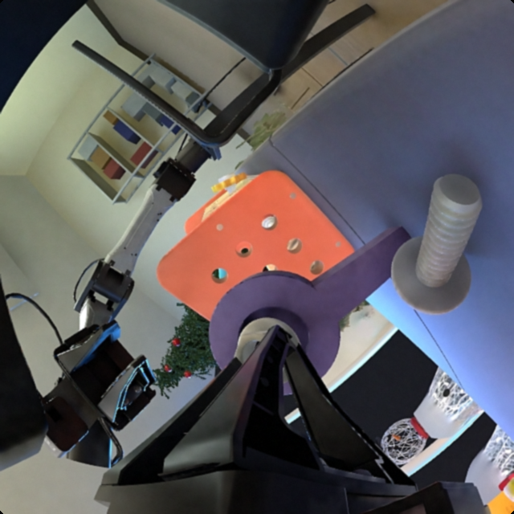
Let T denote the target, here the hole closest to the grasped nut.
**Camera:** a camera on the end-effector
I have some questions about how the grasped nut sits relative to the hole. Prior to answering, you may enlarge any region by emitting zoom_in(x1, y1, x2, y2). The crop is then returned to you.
zoom_in(210, 290, 350, 430)
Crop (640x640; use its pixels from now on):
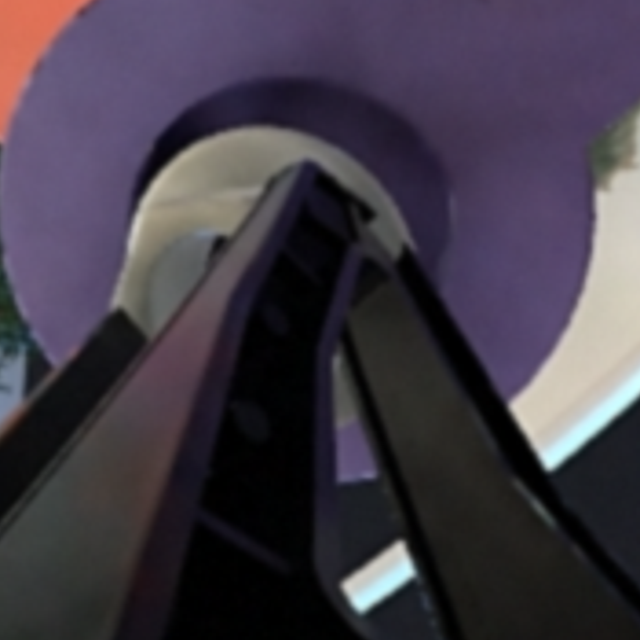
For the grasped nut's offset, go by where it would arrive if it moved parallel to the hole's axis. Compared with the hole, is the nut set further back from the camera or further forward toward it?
Further back
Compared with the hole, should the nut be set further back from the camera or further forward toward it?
Further forward
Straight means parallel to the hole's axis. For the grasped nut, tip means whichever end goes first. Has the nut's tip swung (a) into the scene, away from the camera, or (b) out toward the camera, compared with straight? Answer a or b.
a
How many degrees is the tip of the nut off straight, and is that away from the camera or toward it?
6°, away from the camera
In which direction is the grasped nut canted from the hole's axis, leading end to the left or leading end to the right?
Right
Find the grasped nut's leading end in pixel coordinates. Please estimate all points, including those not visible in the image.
[272, 283]
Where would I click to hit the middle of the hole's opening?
[290, 234]
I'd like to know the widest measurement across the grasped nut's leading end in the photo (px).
313 px
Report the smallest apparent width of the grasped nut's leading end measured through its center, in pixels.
276 px
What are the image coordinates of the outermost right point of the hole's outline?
[452, 262]
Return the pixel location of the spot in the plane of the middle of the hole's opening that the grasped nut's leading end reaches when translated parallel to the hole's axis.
[279, 250]
